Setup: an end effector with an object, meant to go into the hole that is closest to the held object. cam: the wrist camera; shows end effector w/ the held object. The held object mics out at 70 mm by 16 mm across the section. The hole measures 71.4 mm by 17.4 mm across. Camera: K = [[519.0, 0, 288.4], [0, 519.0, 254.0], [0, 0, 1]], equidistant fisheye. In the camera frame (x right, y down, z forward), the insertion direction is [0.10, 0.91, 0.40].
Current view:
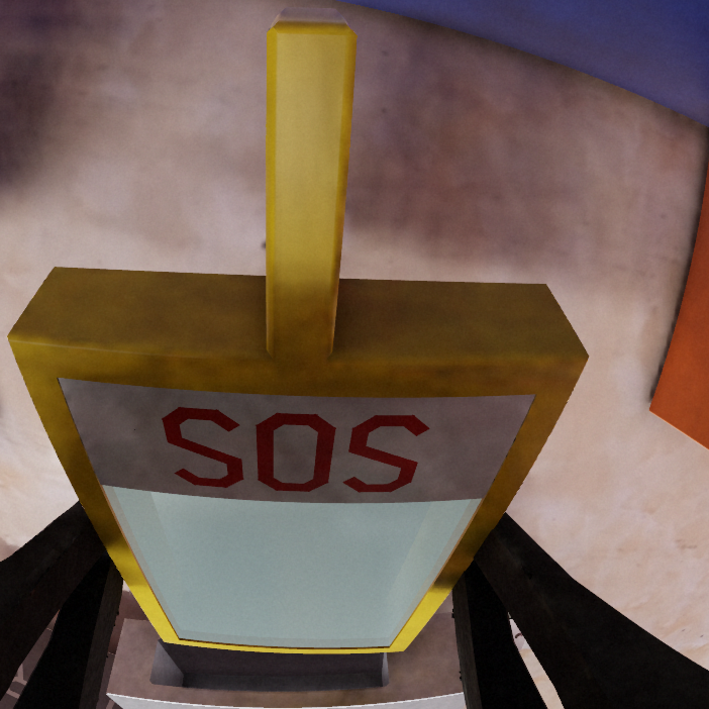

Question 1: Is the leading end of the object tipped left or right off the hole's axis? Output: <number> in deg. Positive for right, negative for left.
-4

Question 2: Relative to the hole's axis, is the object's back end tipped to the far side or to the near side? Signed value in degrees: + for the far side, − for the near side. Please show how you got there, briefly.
Leading end at x=284, y=629
50 mm back along its center line: x=288, y=563
If it were straight, that would be at x=260, y=538
The difference has a component of 30.5 px to the near side
At about 3.65 px/mm, that's 30.5 / 3.65 = 8.4 mm
Its back end leans asin(8.4 / 50) = 10° that way, so its leading end points to the far side
Answer: -10

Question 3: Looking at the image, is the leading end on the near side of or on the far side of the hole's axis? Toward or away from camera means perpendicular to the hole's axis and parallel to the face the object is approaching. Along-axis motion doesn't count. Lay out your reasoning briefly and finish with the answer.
Leading end at x=284, y=629, hole at x=267, y=666
Gap along the axis ≈ 12.1 mm
Pushed straight in, it lands at x=289, y=644
Its miss has a component of 15.7 px to the far side
Scale that way ≈ 2.79 px/mm
Offset = 15.7 / 2.79 = 5.6 mm
Answer: Far side

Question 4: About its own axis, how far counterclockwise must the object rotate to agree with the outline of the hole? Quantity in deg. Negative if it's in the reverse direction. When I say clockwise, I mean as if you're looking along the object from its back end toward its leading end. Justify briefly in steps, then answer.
Across its leading end, its midline runs from x=165, y=618 to x=404, y=627
Matched to the hole, that would run from x=165, y=620 to x=404, y=626
So it's rolled about 1° clockwise
Answer: 1
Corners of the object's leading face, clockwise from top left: x=169, y=595, x=402, y=604, x=406, y=651, x=161, y=642
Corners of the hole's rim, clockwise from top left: x=158, y=637, x=384, y=636, x=389, y=685, x=149, y=683
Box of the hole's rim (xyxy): [149, 636, 389, 685]
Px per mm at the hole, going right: 3.3
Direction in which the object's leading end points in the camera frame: [-0.02, 0.85, 0.52]
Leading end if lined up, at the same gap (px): x=261, y=652
